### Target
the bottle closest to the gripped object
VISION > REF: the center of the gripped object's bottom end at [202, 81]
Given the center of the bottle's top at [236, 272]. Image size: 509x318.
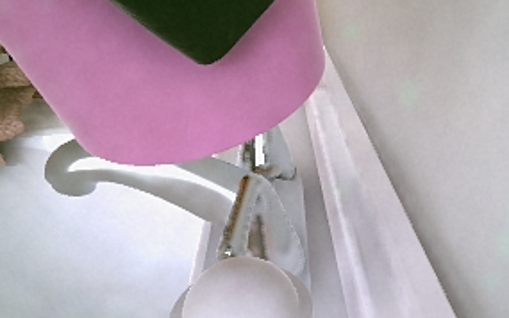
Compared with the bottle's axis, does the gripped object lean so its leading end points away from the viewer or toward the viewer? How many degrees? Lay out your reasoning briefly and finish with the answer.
If it were straight, the gripped object would be seen about 73° from end-on
It's seen about 64° from end-on
Its upper end leans 73 - 64 = 9° toward the viewer, so its leading end points away from the viewer
Answer: 9 deg away
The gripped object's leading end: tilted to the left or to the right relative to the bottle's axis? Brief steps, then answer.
Leading end at [202, 81]
10 mm back along its center line: [171, 11]
If it were straight, that would be at [189, 5]
The difference has a component of 18.6 px to the left
At about 8.08 px/mm, that's 18.6 / 8.08 = 2.3 mm
Its upper end leans asin(2.3 / 10) = 13° that way, so its leading end points to the right
Answer: Right
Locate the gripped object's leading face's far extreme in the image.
[190, 34]
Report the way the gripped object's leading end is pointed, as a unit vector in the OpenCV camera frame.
[0.15, 0.66, 0.74]
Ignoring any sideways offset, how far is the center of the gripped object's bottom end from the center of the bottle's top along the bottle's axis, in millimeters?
38.0 mm
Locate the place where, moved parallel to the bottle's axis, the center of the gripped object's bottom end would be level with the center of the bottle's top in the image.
[234, 271]
